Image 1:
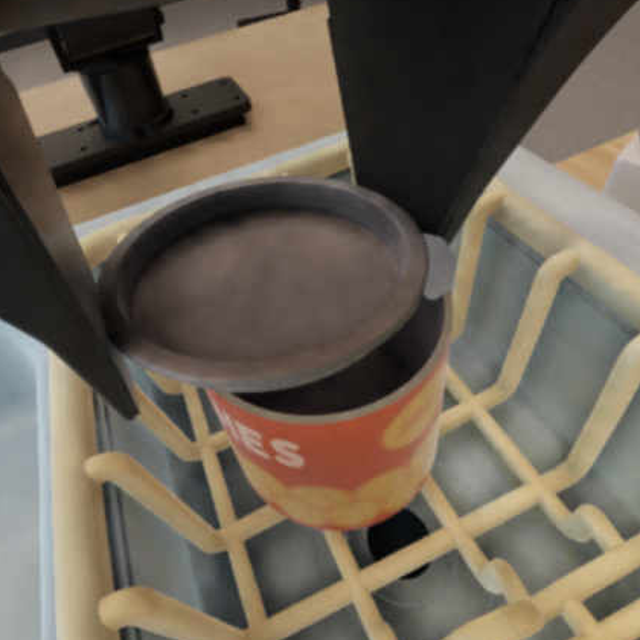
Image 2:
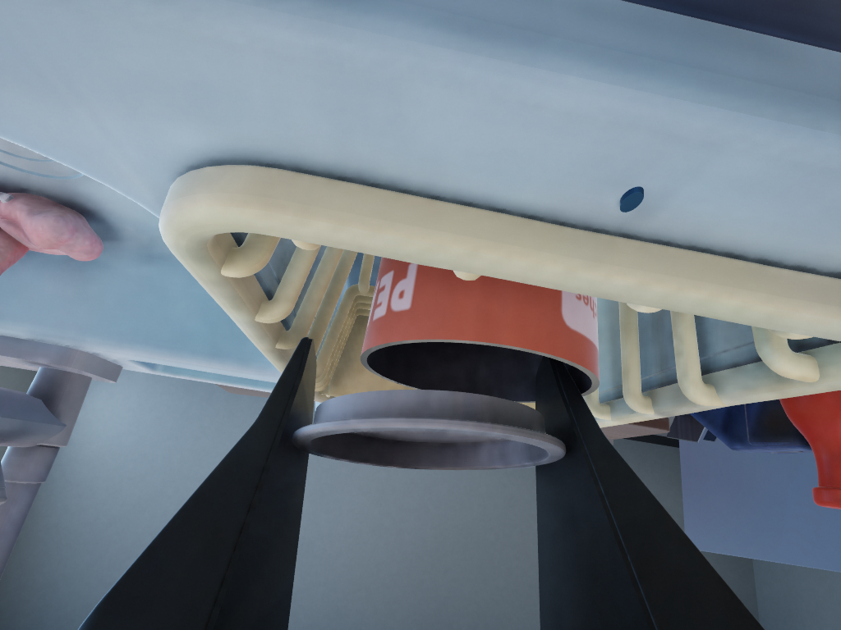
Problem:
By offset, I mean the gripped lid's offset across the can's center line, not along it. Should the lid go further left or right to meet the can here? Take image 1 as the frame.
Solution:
right
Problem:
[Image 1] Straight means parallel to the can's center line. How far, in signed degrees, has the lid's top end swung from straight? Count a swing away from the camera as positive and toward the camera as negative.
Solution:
+7.1°
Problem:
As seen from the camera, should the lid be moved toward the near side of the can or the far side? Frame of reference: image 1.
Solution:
far
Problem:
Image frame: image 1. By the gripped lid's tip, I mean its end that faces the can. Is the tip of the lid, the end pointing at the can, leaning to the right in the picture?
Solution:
No
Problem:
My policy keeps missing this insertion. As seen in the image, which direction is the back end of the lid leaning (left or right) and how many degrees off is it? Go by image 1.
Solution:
Right, 3.2 degrees
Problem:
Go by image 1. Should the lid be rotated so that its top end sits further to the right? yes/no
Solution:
no
